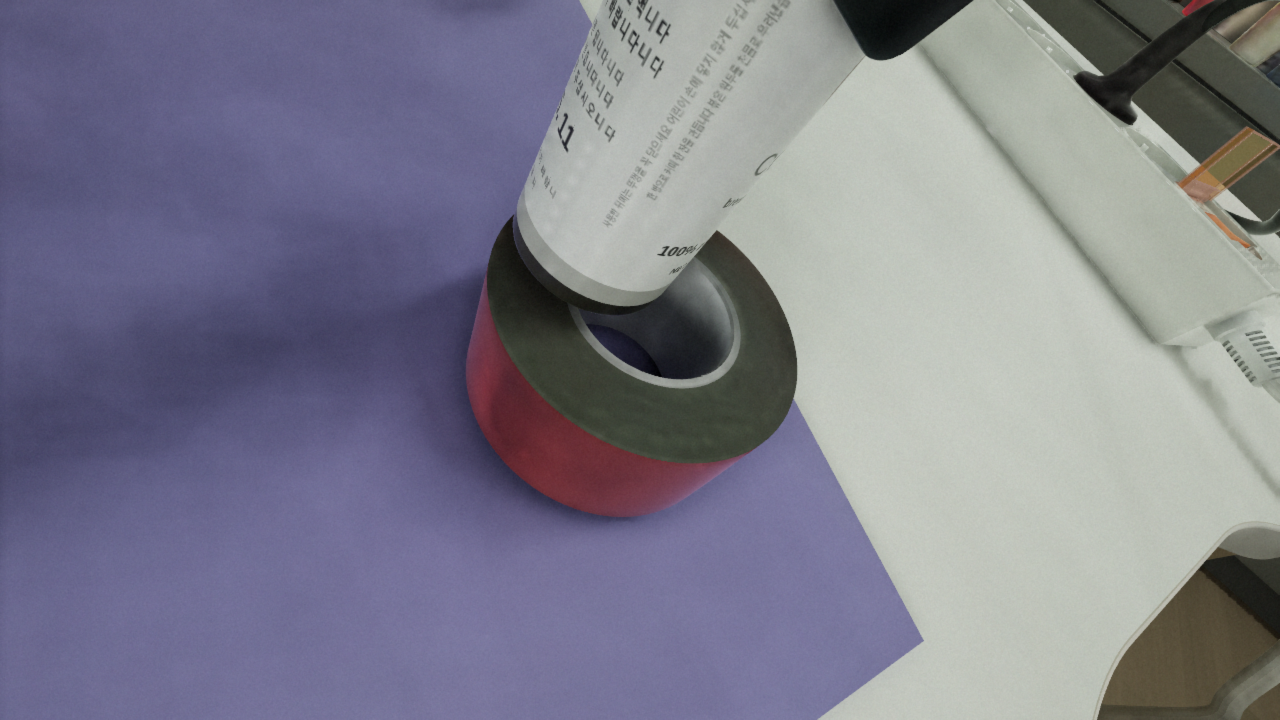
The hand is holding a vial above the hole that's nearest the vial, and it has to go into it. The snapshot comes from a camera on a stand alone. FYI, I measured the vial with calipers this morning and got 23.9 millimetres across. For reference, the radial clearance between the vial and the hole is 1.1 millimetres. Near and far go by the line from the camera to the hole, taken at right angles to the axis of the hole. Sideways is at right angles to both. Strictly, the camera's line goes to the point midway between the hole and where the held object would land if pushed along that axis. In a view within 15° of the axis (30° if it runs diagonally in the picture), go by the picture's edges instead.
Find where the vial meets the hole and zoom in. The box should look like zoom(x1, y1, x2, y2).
zoom(190, 0, 840, 650)
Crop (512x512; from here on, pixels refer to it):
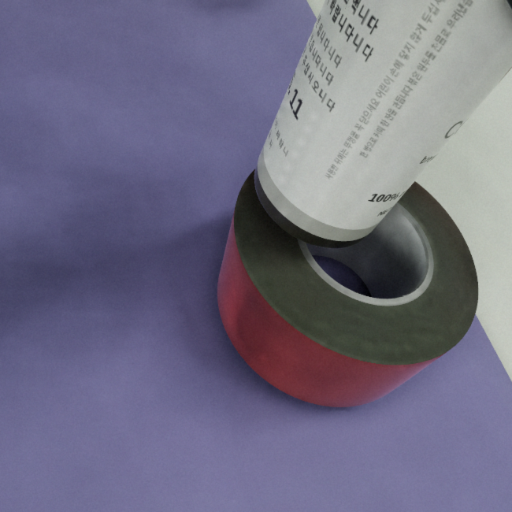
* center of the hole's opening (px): (368, 238)
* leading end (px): (314, 199)
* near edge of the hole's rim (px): (344, 286)
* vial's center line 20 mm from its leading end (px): (367, 114)
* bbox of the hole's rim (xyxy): [303, 187, 426, 298]
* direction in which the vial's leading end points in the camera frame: [-0.47, 0.49, 0.73]
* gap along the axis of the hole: 3.1 mm
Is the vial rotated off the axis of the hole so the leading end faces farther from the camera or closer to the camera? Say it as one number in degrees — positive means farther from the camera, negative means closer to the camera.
-2
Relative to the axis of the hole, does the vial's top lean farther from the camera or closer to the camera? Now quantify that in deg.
2° farther
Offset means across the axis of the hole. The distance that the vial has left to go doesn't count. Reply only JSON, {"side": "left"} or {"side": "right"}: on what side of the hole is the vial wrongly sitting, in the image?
{"side": "left"}
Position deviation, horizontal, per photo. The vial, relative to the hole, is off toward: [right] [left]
Left
